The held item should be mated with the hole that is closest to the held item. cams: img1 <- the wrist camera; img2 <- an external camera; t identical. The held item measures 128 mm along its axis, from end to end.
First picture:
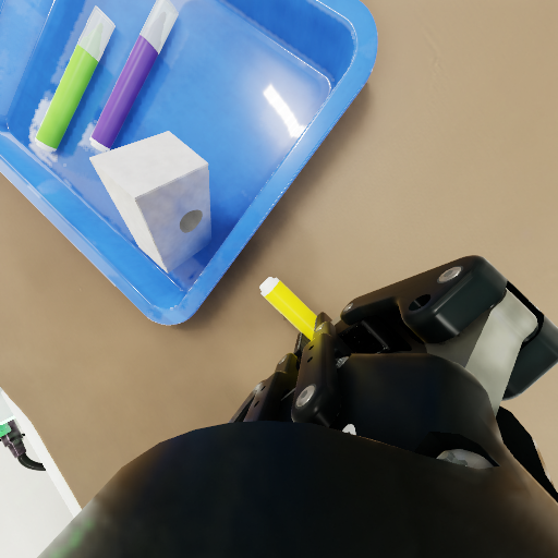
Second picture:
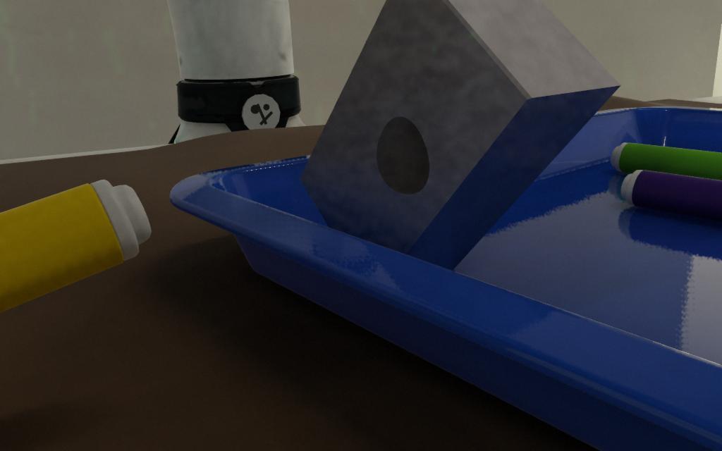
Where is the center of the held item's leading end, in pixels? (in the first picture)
[264, 281]
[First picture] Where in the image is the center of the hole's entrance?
[191, 221]
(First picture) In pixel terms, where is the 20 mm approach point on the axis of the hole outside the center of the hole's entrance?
[211, 239]
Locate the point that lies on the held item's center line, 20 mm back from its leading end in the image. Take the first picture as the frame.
[285, 302]
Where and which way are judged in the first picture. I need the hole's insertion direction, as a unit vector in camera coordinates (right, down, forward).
[-0.75, -0.65, 0.11]
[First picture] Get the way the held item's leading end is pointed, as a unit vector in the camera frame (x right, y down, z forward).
[-0.72, -0.69, -0.11]
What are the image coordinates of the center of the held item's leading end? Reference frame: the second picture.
[141, 210]
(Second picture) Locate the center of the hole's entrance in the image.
[401, 157]
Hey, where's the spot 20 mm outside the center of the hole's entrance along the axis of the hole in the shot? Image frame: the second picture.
[338, 169]
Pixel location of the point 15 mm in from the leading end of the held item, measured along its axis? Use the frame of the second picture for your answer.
[58, 241]
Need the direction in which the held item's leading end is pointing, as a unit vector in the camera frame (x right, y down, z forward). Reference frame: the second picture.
[0.81, -0.37, 0.44]
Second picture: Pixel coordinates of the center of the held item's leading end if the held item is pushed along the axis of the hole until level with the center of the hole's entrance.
[406, 158]
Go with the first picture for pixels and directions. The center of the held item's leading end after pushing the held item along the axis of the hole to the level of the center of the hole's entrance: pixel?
[192, 219]
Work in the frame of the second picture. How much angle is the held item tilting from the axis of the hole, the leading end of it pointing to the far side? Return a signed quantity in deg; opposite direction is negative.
-9
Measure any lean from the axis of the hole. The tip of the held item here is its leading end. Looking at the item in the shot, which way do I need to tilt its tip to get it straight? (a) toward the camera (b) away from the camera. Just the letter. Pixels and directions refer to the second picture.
b
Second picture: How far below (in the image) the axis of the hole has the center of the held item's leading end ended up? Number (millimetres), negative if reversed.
0.6
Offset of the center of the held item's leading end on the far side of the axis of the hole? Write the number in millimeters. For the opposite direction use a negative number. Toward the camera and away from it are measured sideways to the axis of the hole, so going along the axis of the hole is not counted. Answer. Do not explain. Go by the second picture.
-1.6
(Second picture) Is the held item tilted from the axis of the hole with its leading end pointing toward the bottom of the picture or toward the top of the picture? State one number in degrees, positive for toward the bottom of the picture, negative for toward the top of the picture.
-10
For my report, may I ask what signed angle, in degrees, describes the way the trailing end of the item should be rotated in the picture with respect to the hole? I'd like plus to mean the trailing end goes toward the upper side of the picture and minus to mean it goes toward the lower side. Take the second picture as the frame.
+10°
